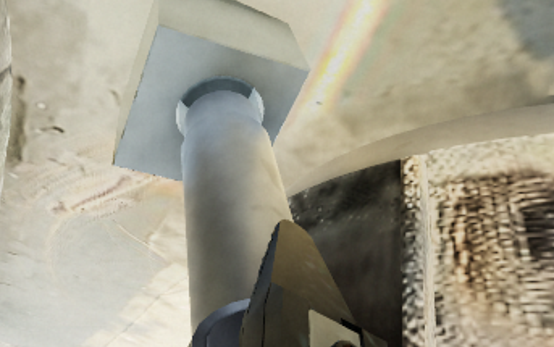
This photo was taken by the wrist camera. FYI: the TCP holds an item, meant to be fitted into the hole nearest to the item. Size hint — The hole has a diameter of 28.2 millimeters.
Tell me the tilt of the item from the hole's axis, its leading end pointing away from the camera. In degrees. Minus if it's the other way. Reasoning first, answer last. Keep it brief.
If it were straight, the item would be seen about 33° from end-on
It's seen about 35° from end-on
Its rear end leans 35 - 33 = 2° farther from the camera, so its leading end points closer to the camera
So: -2
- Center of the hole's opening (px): (220, 115)
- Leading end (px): (221, 122)
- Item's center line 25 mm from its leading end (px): (229, 172)
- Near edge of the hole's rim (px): (213, 76)
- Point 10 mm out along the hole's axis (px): (222, 132)
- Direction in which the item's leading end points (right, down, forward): [-0.07, -0.56, 0.82]
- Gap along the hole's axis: 1.3 mm
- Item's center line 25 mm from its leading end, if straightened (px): (229, 170)
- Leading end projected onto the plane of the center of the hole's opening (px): (221, 120)
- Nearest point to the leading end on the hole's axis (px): (220, 117)
